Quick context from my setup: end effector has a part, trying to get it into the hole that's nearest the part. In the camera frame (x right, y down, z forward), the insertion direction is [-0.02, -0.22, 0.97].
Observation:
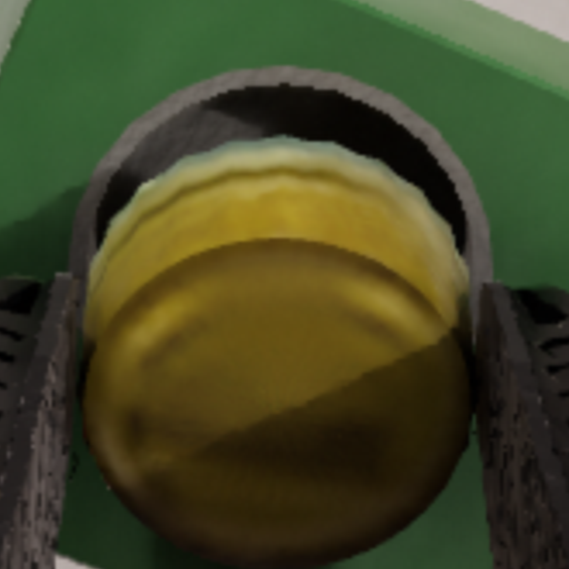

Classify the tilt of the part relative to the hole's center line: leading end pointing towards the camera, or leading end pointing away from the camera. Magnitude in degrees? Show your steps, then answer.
If it were straight, the part would be seen about 21° from end-on
It's seen about 30° from end-on
Its back end leans 30 - 21 = 9° away from the camera, so its leading end points towards the camera
=> Towards, 9°
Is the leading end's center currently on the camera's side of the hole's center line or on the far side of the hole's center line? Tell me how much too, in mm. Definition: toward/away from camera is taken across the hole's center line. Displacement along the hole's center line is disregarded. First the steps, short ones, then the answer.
Leading end at (278, 309), hole at (280, 270)
Gap along the axis ≈ 3.4 mm
Pushed straight in, it lands at (278, 292)
Its miss has a component of 22.0 px away from the camera
Scale that way ≈ 12.65 px/mm
Offset = 22.0 / 12.65 = 1.7 mm
=> Far side, 1.7 mm
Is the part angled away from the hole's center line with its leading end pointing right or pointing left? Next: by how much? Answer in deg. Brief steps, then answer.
Leading end at (278, 309)
10 mm back along its center line: (278, 381)
If it were straight, that would be at (278, 361)
The difference has a component of 0.0 px left
At about 14.38 px/mm, that's 0.0 / 14.38 = 0.0 mm
Its back end leans asin(0.0 / 10) = 0° that way
=> 0°
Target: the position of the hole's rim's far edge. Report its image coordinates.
(279, 451)
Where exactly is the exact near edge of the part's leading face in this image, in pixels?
(279, 135)
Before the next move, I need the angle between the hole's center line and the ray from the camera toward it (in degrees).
20°
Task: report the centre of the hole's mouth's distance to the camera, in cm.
18.6 cm
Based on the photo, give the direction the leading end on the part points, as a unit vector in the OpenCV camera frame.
[-0.02, -0.37, 0.93]
